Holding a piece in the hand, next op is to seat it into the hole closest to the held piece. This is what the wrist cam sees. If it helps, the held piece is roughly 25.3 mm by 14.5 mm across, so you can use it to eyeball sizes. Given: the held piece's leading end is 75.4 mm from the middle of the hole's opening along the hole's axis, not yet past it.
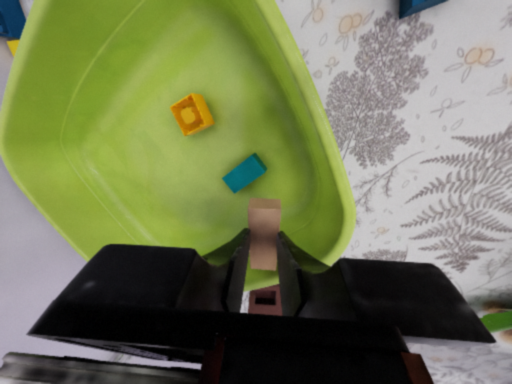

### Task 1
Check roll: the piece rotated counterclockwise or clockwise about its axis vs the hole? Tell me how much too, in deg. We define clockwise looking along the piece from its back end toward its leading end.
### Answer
2° clockwise
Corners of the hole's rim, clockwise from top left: x=254, y=289, x=275, y=290, x=276, y=305, x=254, y=303
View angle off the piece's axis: 35°
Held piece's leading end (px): x=263, y=263

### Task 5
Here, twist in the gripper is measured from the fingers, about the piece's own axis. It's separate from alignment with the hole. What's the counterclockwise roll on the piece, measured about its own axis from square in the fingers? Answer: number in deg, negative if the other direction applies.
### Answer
-2
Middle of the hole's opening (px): x=265, y=297
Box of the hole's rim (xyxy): [254, 289, 276, 305]
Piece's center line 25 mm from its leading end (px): x=263, y=246

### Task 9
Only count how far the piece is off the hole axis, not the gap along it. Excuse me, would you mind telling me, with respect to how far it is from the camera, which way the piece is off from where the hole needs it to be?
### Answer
Too far from the camera
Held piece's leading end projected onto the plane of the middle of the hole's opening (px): x=262, y=292

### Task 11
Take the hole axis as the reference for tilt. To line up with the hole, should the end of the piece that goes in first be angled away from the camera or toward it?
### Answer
away

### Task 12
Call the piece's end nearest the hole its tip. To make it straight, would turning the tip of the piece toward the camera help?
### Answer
No
